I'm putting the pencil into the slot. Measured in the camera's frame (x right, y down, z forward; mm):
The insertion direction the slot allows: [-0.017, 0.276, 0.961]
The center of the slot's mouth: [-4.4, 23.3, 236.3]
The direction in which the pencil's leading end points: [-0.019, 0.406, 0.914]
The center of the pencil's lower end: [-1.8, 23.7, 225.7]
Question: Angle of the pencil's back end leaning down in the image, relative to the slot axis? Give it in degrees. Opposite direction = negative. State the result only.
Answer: -8
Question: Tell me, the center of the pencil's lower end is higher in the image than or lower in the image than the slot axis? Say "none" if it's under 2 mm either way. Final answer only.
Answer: lower
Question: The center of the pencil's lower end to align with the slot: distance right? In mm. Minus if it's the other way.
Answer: -2.4
